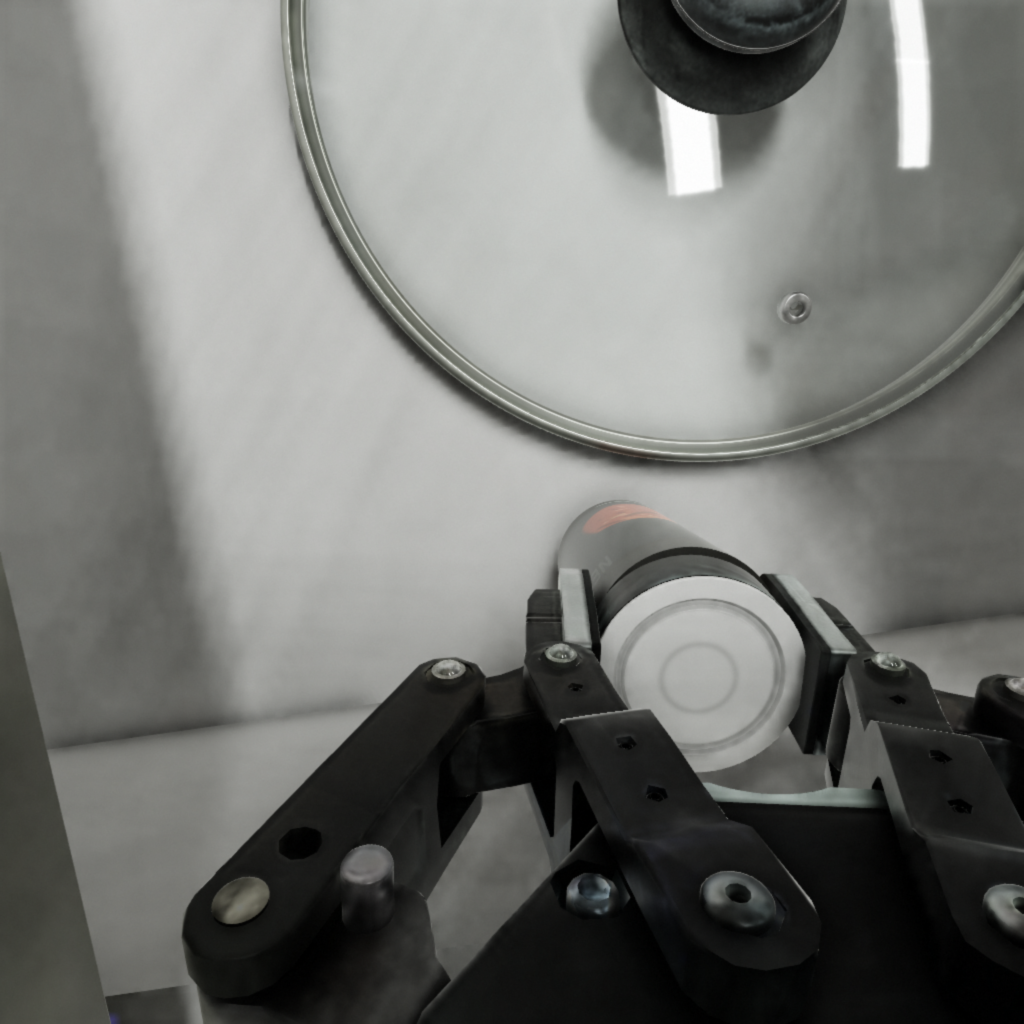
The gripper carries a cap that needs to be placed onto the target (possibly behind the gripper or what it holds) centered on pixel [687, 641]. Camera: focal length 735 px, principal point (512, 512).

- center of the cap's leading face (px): (684, 648)
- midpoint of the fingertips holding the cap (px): (667, 606)
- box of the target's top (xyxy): [591, 546, 783, 732]
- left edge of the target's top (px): (591, 641)
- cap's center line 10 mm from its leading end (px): (695, 671)
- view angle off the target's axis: 23 degrees
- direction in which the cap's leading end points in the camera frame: [0.02, -0.25, 0.97]
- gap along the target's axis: 4.2 mm
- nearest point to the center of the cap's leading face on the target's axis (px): (692, 647)
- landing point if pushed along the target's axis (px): (679, 642)
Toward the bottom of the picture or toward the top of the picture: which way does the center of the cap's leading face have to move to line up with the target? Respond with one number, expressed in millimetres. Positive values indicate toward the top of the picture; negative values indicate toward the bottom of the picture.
0.3
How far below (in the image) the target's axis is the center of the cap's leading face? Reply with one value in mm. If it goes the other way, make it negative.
0.3
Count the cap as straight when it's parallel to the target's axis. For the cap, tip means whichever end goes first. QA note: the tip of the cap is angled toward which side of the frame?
Right
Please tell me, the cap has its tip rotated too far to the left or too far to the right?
Too far to the right.
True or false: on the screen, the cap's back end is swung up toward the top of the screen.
False
